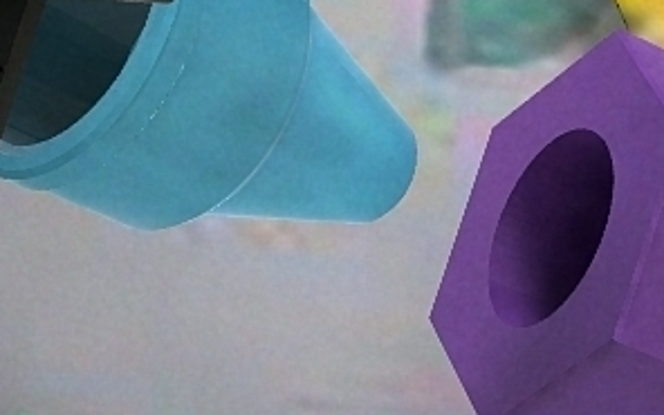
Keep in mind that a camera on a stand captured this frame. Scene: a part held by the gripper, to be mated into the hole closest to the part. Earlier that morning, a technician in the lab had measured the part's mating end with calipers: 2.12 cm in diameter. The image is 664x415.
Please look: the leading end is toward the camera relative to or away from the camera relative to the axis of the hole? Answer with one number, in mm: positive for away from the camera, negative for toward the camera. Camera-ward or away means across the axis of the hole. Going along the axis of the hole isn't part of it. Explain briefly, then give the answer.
Leading end at (383, 173), hole at (549, 227)
Gap along the axis ≈ 21.5 mm
Pushed straight in, it lands at (553, 245)
Its miss has a component of 10.9 px toward the camera
Scale that way ≈ 4.63 px/mm
Offset = 10.9 / 4.63 = 2.4 mm
=> -2.4
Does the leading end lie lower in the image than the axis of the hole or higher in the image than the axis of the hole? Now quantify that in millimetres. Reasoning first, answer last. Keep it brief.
Leading end at (383, 173), hole at (549, 227)
Gap along the axis ≈ 21.5 mm
Pushed straight in, it lands at (553, 245)
Its miss has a component of 15.1 px down in the image
Scale that way ≈ 9.54 px/mm
Offset = 15.1 / 9.54 = 1.6 mm
=> Lower, 1.6 mm
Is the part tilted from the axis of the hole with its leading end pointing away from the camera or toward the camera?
Away
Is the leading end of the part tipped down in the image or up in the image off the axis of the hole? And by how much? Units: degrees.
Down, 3°
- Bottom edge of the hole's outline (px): (508, 325)
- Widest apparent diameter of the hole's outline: 212 px
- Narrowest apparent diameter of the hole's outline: 102 px
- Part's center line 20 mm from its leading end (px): (238, 100)
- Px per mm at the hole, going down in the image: 9.5
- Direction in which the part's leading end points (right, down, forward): [0.66, 0.35, 0.67]
